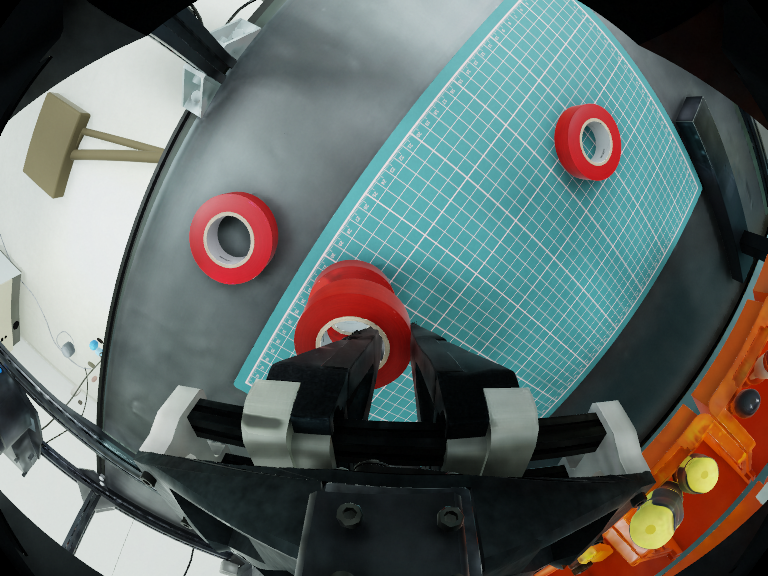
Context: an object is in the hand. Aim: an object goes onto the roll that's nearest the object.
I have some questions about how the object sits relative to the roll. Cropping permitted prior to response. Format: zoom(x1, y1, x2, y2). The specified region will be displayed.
zoom(270, 180, 460, 370)
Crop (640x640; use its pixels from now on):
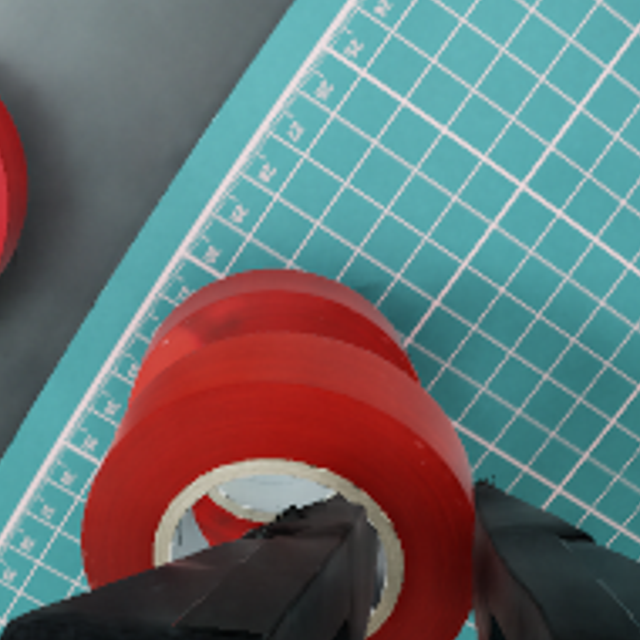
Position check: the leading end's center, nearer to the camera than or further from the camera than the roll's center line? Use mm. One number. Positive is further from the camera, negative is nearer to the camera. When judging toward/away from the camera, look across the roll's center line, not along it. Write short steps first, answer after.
Leading end at (289, 501), roll at (276, 441)
Gap along the axis ≈ 37.7 mm
Pushed straight on, it lands at (283, 410)
Its miss has a component of 30.5 px nearer to the camera
Scale that way ≈ 4.71 px/mm
Offset = 30.5 / 4.71 = 6.5 mm
Final answer: -6.5
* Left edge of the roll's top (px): (122, 448)
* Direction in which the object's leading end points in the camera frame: [0.00, -0.42, 0.91]
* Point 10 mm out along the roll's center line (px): (277, 463)
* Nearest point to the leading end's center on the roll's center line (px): (280, 536)
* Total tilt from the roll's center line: 8°
